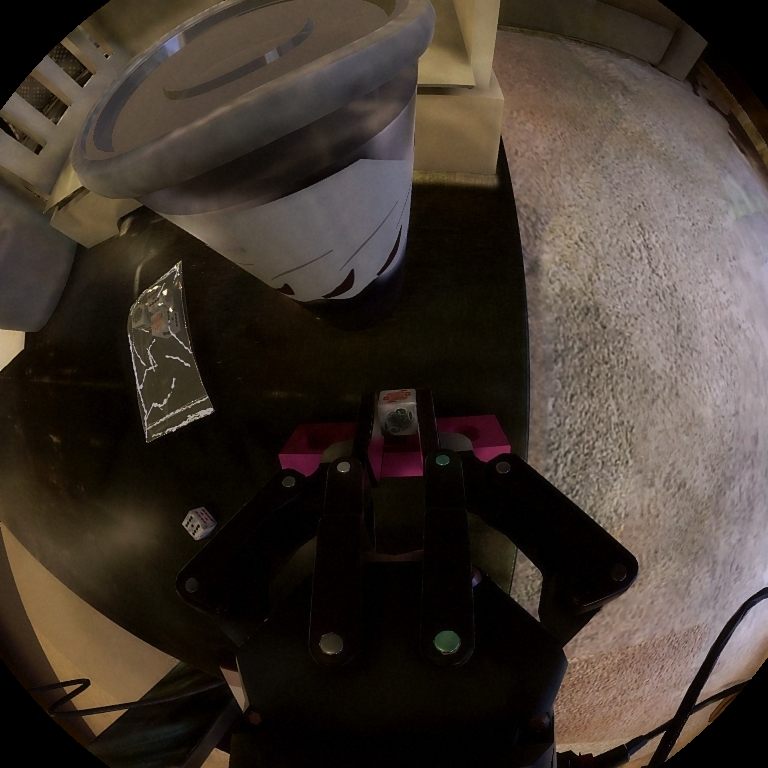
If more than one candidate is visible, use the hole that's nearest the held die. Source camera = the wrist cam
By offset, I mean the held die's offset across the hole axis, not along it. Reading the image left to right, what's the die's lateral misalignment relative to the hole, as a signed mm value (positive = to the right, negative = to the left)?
+6 mm
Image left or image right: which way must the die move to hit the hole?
Image left
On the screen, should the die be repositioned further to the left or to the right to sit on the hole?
It should be repositioned further to the left.
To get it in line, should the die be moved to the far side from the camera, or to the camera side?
To the far side from the camera, 7 mm.
